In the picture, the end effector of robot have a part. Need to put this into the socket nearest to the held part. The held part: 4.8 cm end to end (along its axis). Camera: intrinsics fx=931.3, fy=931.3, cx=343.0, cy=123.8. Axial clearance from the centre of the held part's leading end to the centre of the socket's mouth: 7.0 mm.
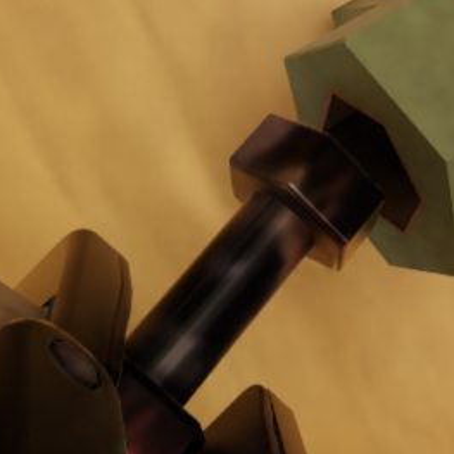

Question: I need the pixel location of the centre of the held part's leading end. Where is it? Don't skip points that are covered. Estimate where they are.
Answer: (328, 165)
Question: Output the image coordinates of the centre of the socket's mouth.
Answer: (368, 164)
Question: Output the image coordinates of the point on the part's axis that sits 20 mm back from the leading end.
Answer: (238, 272)
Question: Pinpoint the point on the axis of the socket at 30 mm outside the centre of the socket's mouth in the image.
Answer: (198, 273)
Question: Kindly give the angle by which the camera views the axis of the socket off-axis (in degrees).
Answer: 66
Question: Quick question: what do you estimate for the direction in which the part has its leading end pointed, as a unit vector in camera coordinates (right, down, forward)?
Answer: [0.60, -0.70, 0.40]
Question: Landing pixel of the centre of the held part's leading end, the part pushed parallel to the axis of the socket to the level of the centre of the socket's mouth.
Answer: (366, 141)
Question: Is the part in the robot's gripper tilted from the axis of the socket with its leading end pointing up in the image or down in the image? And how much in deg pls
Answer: 17° up
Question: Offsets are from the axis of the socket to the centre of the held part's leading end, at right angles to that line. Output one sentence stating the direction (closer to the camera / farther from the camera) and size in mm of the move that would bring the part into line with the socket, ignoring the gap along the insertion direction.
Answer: Move it 4 mm farther from the camera.
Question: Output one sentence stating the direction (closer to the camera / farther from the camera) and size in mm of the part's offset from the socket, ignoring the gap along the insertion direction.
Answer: The part is 4 mm closer to the camera.
